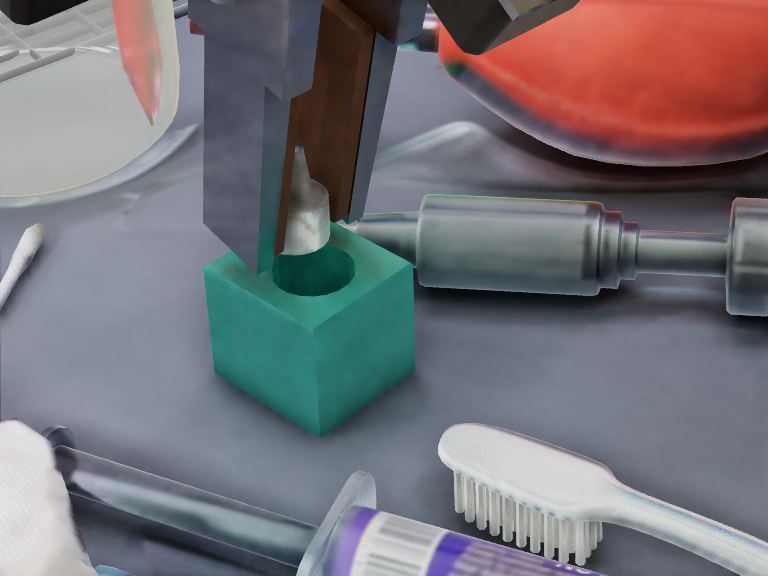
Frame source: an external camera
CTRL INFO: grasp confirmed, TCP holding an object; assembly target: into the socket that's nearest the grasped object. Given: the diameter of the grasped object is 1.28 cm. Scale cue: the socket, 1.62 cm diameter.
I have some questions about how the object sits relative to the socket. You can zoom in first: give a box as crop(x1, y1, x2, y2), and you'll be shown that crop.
crop(170, 100, 400, 330)
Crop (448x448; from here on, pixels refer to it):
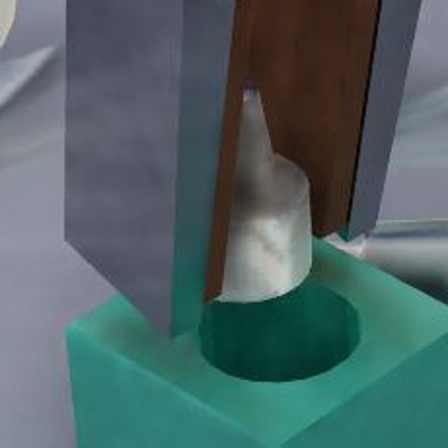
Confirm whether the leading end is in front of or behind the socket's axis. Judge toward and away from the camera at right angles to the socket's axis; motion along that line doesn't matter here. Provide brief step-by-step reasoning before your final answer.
Leading end at (244, 263), socket at (278, 330)
Gap along the axis ≈ 5.8 mm
Pushed straight in, it lands at (248, 311)
Its miss has a component of 21.6 px away from the viewer
Scale that way ≈ 6.19 px/mm
Offset = 21.6 / 6.19 = 3.5 mm
=> behind
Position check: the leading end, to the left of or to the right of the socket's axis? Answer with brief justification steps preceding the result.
Leading end at (244, 263), socket at (278, 330)
Gap along the axis ≈ 5.8 mm
Pushed straight in, it lands at (248, 311)
Its miss has a component of 29.1 px to the left
Scale that way ≈ 10.33 px/mm
Offset = 29.1 / 10.33 = 2.8 mm
=> left
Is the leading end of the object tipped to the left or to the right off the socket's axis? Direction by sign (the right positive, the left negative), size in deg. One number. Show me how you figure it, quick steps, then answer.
Leading end at (244, 263)
10 mm back along its center line: (240, 177)
If it were straight, that would be at (238, 177)
The difference has a component of 1.8 px to the right
At about 10.57 px/mm, that's 1.8 / 10.57 = 0.2 mm
Its rear end leans asin(0.2 / 10) = 1° that way, so its leading end points to the left
=> -1
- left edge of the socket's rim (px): (193, 336)
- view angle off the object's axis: 54 degrees
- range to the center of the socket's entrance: 35.5 cm
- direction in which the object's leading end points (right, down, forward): [0.01, 0.80, 0.61]
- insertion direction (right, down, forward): [0.03, 0.79, 0.61]
